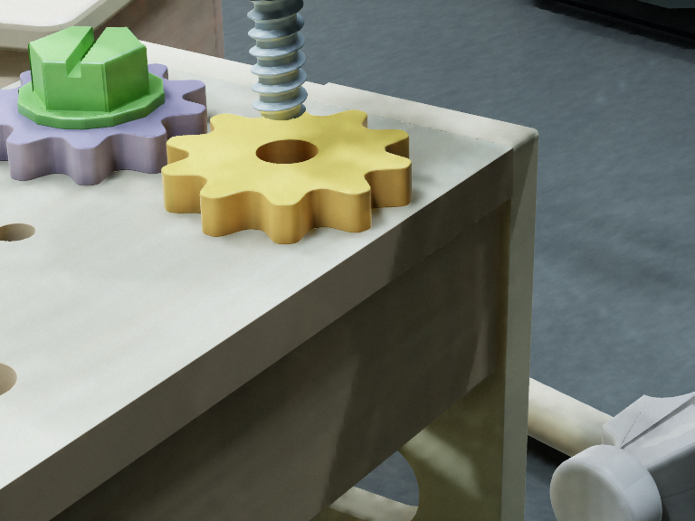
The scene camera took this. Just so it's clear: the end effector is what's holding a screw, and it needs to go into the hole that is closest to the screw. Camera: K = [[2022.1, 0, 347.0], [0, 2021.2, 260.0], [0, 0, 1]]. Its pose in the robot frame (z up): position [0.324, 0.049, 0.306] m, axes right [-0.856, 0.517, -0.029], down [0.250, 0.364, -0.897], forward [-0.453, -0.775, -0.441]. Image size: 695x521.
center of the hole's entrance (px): (286,151)
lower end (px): (280,112)
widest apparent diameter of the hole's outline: 62 px
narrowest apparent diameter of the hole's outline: 24 px
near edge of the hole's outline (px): (287,163)
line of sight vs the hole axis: 67°
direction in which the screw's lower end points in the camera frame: [0.03, 0.89, 0.45]
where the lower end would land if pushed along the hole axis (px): (282,153)
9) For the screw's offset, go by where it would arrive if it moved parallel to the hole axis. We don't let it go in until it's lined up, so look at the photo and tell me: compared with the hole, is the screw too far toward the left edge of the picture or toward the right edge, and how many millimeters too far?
Toward the left edge, 1.0 mm
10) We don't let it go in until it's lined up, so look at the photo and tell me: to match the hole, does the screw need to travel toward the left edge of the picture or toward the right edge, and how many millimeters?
Toward the right edge, 1.0 mm
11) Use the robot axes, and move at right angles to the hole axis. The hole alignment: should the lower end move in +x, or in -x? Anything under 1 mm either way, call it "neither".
-x
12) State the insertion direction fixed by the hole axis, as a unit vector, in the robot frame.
[0.00, 0.00, -1.00]
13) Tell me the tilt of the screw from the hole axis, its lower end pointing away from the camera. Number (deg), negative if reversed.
1
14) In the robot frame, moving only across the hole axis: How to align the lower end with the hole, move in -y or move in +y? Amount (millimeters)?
-y, 0.7 mm
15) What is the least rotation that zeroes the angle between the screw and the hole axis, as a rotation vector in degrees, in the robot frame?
[0, -1, 0]
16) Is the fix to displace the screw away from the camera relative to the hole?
Yes
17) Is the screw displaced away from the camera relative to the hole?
No
